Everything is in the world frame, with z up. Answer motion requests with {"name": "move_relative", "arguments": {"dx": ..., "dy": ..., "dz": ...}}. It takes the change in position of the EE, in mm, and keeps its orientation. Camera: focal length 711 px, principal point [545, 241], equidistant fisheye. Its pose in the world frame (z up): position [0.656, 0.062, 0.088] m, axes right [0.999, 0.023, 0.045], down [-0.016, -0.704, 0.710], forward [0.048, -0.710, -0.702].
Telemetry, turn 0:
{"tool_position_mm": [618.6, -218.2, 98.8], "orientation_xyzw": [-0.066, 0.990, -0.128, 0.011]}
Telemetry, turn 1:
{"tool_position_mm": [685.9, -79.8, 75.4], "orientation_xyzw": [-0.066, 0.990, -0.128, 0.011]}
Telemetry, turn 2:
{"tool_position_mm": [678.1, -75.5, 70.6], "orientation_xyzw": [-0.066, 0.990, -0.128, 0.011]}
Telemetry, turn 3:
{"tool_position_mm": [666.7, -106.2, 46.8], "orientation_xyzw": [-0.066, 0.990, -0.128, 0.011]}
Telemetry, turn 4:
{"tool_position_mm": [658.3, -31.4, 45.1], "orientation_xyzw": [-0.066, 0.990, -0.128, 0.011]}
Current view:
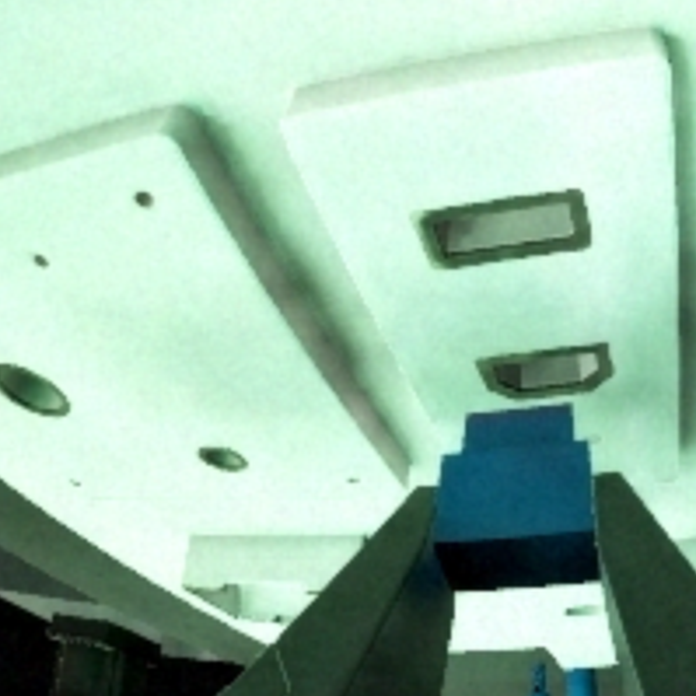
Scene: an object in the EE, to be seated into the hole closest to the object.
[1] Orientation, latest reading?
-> [-0.066, 0.990, -0.128, 0.011]
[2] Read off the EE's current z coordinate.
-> 45.1
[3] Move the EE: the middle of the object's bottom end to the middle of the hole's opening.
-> {"name": "move_relative", "arguments": {"dx": 4.6, "dy": -9.6, "dz": -16.1}}
